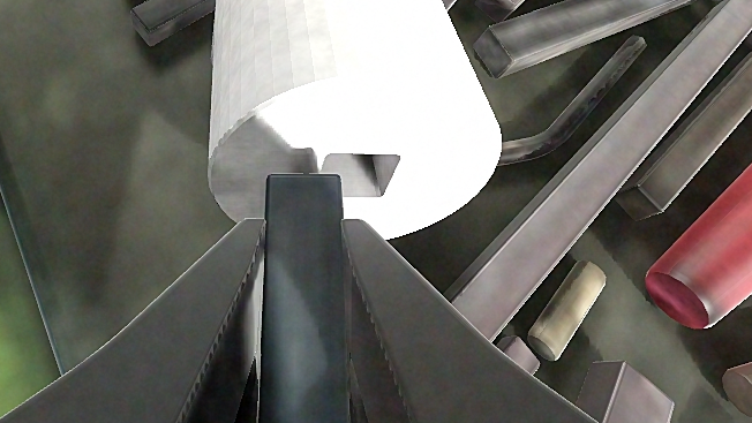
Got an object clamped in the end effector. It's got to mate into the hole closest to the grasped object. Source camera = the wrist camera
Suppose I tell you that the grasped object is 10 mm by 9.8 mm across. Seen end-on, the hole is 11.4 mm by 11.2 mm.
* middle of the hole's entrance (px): (355, 176)
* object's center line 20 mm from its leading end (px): (304, 360)
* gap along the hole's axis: 3.8 mm
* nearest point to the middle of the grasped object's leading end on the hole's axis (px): (360, 199)
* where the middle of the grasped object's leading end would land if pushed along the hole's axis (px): (301, 161)

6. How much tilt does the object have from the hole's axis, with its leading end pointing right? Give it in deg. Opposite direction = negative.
6

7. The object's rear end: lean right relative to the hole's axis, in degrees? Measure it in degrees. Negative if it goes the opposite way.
-6

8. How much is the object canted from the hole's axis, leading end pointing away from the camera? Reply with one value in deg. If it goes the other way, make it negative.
-12

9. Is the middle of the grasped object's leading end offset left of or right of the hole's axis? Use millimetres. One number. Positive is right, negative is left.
-7.5

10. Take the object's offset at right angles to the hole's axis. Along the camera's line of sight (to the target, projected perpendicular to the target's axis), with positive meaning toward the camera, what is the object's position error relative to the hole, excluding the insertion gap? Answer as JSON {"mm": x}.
{"mm": 5.9}

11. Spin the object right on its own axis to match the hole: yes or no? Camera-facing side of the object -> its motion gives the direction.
yes

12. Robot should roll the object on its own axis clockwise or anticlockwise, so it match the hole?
clockwise

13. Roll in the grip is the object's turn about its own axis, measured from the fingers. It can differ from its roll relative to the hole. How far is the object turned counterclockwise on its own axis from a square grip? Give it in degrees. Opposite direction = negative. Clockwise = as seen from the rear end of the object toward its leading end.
-1
